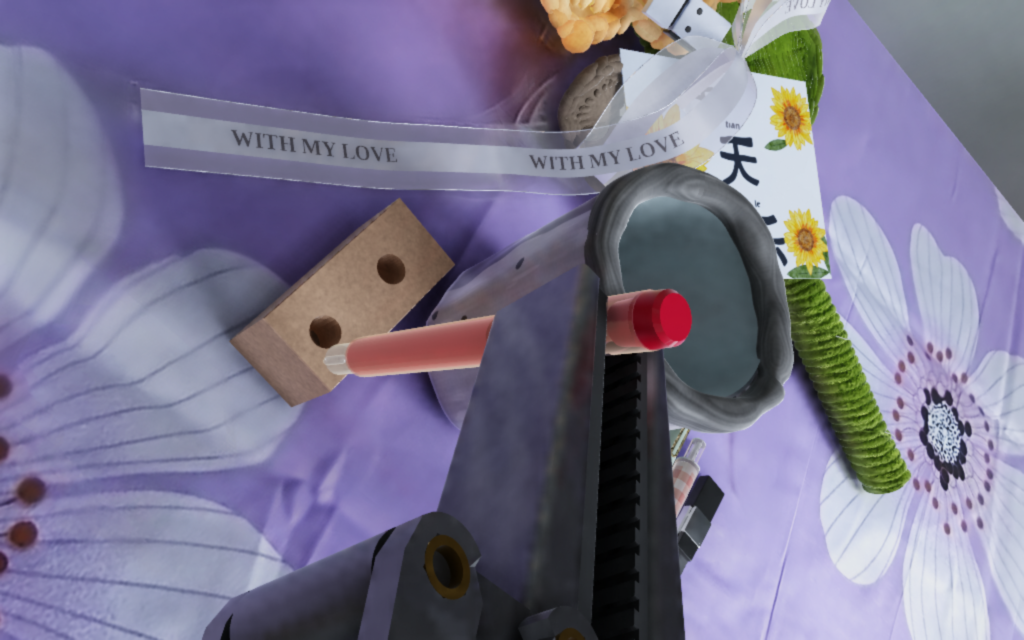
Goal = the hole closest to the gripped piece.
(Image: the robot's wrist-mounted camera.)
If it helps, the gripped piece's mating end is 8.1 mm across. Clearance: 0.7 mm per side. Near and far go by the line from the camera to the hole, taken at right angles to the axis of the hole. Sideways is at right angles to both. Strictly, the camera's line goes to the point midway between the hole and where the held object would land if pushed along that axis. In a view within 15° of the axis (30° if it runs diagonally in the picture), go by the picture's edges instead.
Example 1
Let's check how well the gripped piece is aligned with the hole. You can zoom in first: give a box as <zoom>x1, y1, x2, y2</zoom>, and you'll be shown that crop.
<zoom>250, 280, 410, 440</zoom>
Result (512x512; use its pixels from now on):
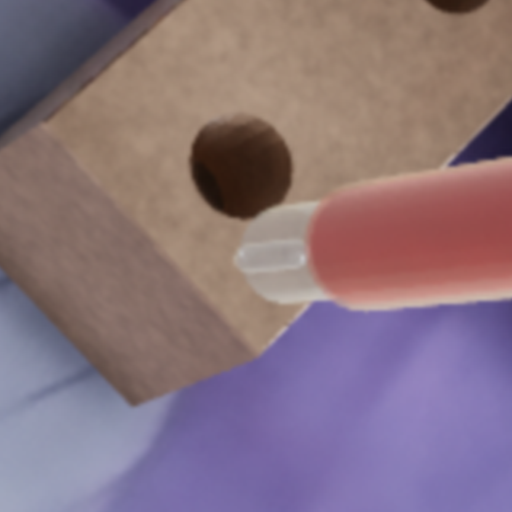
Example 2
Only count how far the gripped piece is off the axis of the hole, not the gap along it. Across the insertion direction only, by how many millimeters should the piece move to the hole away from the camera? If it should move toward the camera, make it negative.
+5 mm
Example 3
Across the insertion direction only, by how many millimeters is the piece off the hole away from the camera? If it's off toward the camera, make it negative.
-5 mm
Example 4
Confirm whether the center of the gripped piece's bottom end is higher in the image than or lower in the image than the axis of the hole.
lower
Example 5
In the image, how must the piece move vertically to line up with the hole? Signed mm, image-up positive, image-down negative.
+7 mm
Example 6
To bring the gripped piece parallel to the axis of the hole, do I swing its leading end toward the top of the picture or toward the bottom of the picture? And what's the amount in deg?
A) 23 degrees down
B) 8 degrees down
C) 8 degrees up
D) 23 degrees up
B
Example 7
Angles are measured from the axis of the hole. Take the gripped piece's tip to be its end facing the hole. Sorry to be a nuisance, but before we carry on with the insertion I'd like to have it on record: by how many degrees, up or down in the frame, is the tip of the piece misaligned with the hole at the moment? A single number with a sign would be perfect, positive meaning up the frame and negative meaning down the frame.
+8°
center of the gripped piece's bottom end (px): x=242, y=259
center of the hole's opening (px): x=241, y=166
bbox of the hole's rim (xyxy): [190, 113, 292, 219]
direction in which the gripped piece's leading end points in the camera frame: [-0.63, 0.10, 0.77]
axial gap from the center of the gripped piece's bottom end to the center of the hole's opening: 2 mm
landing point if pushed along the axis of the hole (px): x=230, y=265
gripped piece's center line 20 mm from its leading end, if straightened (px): x=341, y=212
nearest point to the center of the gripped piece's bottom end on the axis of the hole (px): x=253, y=159
